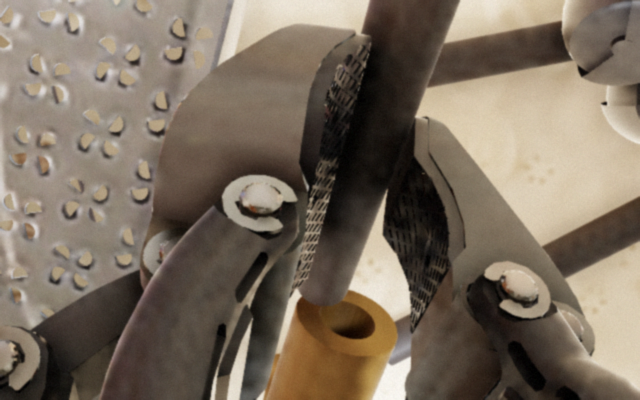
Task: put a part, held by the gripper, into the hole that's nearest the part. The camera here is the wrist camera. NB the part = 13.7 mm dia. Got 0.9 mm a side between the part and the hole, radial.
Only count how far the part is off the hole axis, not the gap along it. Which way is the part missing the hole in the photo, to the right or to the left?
It's missing it to the left.
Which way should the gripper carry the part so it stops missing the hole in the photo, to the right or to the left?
It should carry it to the right.
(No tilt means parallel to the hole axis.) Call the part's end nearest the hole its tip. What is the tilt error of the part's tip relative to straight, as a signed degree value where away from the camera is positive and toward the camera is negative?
+22°
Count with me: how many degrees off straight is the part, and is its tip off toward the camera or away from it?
22 degrees, away from the camera.
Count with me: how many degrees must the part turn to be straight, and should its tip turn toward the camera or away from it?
22 degrees, toward the camera.
